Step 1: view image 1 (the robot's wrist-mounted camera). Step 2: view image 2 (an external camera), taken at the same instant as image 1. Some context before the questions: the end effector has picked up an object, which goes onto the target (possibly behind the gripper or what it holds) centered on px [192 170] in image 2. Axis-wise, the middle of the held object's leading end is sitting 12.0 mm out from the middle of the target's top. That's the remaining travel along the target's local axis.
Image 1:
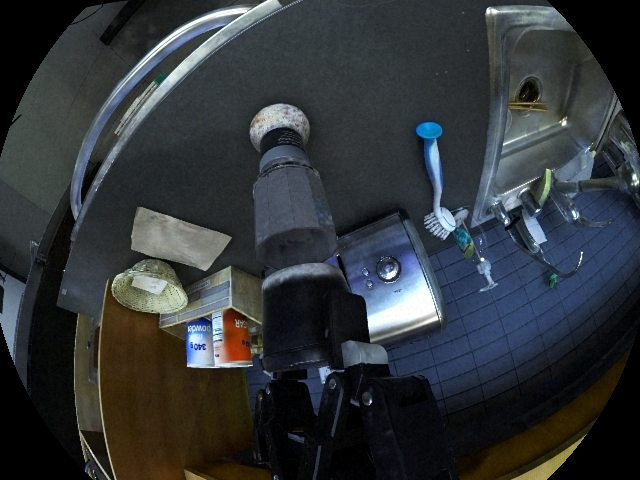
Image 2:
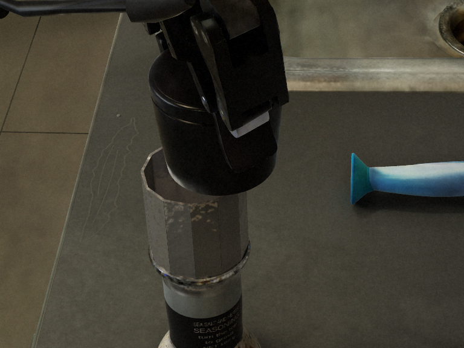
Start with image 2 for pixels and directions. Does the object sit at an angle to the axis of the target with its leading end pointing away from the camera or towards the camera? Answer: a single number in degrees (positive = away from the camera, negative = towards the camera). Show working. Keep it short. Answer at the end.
Leading end at (221, 161)
10 mm back along its center line: (220, 144)
If it were straight, that would be at (220, 145)
The difference has a component of 0.1 px away from the camera
At about 1.39 px/mm, that's 0.1 / 1.39 = 0.1 mm
Its rear end leans asin(0.1 / 10) = 1° that way, so its leading end points towards the camera
So: -1
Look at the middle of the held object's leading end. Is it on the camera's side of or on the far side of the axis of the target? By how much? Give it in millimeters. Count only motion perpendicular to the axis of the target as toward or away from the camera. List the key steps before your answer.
Image 2: leading end at (221, 161), target at (192, 170)
Image 1: leading end at (302, 281), target at (297, 251)
Let g be the gap along the axis, d the offset away from image 2's camera, and s the offset to the right in image 2
s ≈ 13.7 mm
In image 2 it looks 2.7 mm out along the axis: 0.76 g + 0.65 d - 0.01 s = 2.7
In image 1 it looks 18.7 mm out along the axis: 0.87 g - 0.28 d + 0.41 s = 18.7
Solving: g = 11.9 mm, d = -9.6 mm
So: Camera's side, 9.6 mm
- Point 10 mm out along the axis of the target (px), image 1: (300, 267)
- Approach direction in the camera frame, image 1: [-0.19, -0.83, 0.52]
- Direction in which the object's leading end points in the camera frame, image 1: [-0.20, -0.83, 0.53]
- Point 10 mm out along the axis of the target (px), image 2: (191, 153)
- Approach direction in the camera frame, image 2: [0.04, 0.76, 0.65]
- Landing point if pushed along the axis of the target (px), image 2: (222, 181)
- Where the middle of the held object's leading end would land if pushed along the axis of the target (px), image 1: (299, 264)
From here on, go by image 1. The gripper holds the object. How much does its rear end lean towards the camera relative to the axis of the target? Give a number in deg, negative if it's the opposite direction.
0
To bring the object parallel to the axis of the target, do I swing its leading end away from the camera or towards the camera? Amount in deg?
0°
